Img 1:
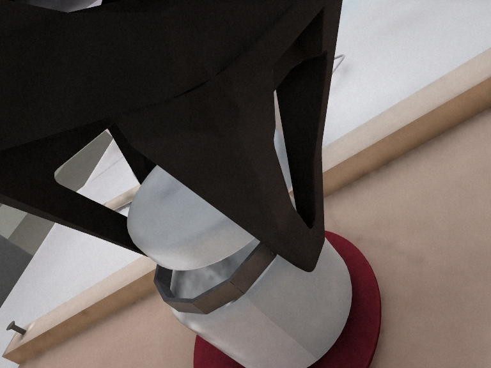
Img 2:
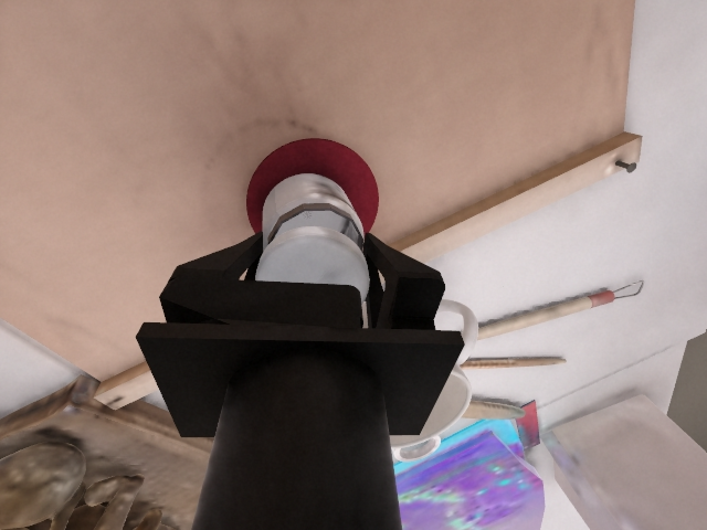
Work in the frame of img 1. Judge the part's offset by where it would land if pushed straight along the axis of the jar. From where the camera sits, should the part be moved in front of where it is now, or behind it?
in front
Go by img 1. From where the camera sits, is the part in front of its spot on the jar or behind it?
behind
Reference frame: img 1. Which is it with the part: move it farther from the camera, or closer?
Move it closer to the camera, 3.7 mm.
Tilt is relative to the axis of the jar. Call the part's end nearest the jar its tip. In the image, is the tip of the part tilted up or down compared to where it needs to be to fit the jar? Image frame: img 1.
down
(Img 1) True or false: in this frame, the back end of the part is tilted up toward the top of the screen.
True
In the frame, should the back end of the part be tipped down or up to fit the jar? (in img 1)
down
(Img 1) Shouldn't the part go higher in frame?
No
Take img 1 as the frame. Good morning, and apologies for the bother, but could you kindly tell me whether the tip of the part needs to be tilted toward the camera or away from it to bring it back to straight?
Toward
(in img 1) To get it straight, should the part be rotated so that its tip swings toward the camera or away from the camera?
Toward the camera
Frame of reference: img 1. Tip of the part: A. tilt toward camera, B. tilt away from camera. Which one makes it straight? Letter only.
A
